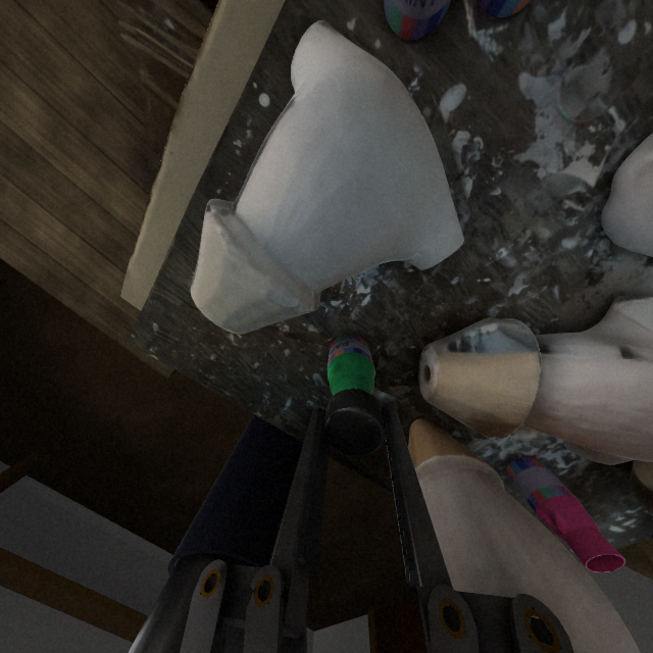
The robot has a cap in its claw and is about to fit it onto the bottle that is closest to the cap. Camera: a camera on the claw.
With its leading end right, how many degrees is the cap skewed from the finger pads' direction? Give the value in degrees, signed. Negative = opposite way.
1
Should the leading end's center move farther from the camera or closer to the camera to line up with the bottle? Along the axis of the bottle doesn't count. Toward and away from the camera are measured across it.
Closer
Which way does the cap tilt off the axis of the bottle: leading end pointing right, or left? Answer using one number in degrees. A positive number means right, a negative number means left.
5
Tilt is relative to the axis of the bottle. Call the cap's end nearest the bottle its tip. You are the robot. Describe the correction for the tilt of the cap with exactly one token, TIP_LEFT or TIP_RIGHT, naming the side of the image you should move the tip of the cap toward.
TIP_LEFT
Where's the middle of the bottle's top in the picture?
(353, 406)
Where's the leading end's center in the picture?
(354, 411)
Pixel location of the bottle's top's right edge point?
(375, 405)
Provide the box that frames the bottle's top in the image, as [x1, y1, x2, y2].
[331, 388, 375, 423]
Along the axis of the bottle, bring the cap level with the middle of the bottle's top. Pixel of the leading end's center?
(354, 408)
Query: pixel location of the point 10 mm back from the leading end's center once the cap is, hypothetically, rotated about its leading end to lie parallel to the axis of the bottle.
(355, 424)
